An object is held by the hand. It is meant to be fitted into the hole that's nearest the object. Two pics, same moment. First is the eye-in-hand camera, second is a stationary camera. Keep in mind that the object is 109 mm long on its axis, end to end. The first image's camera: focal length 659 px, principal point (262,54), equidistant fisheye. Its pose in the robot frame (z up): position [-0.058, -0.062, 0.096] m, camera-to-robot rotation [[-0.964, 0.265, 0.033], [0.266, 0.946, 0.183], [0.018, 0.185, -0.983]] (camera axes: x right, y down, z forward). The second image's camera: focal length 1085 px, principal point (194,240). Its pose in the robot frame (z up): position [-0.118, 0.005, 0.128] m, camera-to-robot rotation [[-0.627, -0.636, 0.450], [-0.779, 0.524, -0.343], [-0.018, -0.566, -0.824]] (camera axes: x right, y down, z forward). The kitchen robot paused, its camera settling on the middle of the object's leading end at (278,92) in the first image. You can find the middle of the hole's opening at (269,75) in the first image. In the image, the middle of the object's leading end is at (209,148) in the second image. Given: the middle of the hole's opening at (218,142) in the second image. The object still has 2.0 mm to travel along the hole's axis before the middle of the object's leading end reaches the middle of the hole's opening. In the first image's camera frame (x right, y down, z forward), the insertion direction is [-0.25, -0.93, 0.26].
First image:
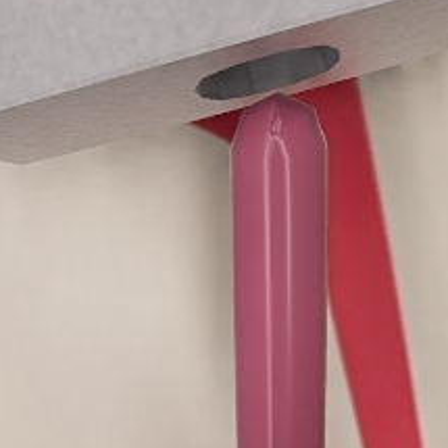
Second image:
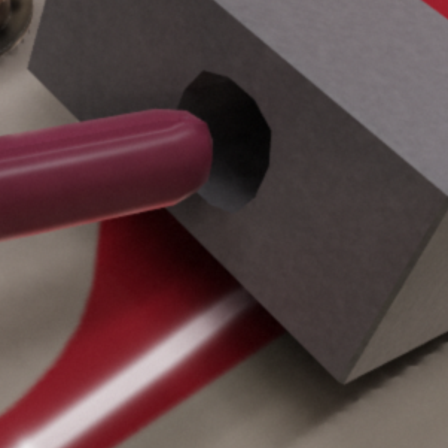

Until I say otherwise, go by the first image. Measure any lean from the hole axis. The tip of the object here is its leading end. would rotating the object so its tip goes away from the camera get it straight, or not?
yes

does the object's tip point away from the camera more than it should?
no

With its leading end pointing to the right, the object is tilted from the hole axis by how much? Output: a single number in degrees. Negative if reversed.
14
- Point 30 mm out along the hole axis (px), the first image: (344,358)
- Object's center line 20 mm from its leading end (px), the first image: (280,280)
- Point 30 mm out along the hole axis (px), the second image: (7,193)
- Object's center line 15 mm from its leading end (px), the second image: (88,171)
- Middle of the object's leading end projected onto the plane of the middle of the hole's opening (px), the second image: (221,145)
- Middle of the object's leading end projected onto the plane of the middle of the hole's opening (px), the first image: (273,73)
